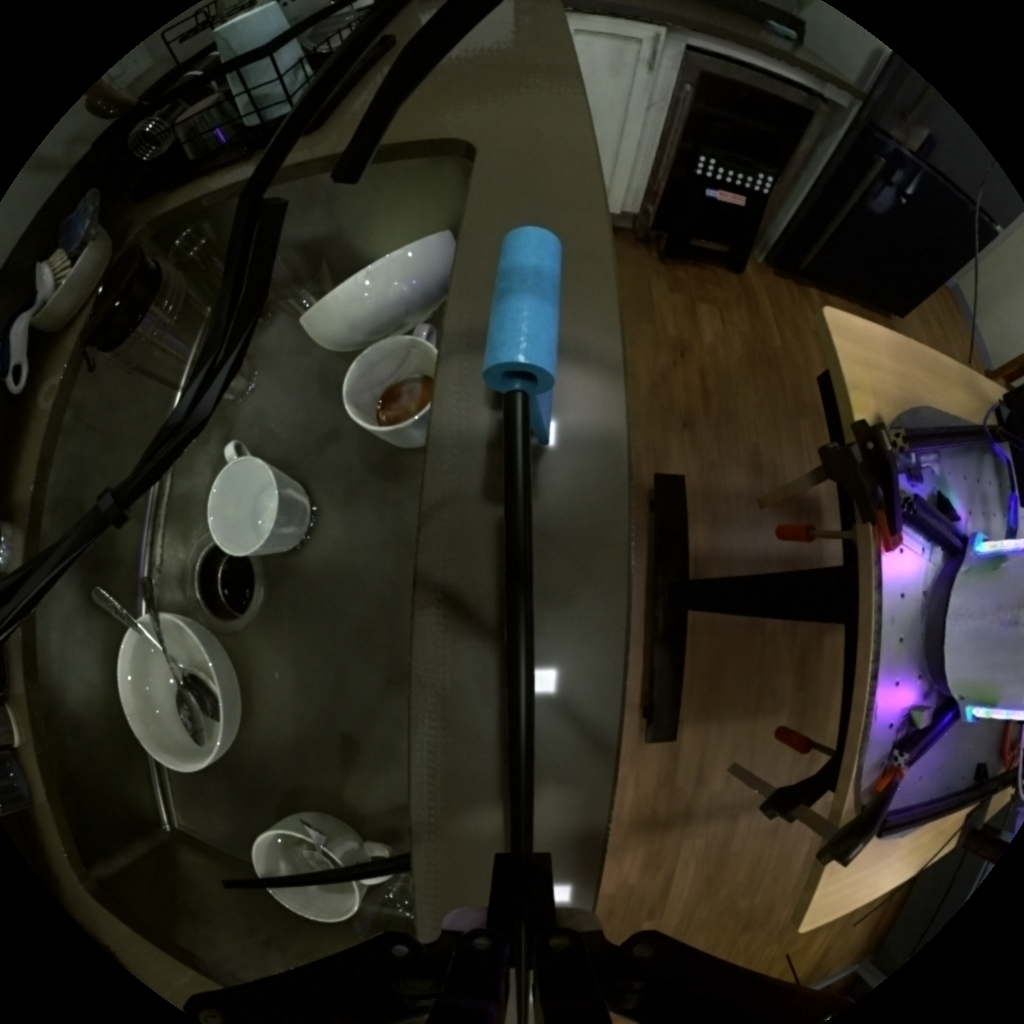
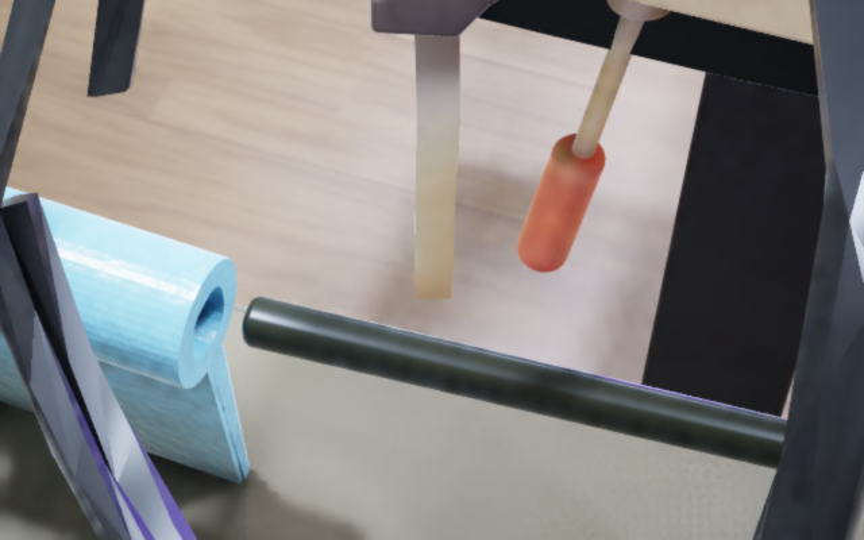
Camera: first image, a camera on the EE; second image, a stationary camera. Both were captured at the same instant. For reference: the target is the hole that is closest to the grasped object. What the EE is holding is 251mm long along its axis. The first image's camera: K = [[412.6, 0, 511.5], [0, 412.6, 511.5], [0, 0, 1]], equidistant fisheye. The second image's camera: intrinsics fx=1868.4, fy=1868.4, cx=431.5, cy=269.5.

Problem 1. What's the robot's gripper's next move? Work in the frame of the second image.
Tilt the grasped object's tail end 5 deg toward the bottom of the picture and 3 deg nearer to the camera, pivoting on its leading end. Shift the grasped object 2.6 mm toward the bottom of the picture and 3.7 mm further from the camera. Then guide it straight in.
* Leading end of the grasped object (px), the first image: (516, 393)
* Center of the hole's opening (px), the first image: (518, 380)
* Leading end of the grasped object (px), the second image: (246, 319)
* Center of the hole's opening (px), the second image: (208, 323)
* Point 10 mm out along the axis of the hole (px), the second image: (263, 341)
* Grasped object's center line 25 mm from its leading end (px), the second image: (394, 354)
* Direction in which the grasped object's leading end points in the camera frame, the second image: [-0.97, -0.22, 0.14]
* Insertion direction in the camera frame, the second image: [-0.93, -0.29, 0.20]
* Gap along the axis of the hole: 7.1 mm
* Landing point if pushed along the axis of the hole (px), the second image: (206, 306)
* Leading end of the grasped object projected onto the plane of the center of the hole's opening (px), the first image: (518, 373)
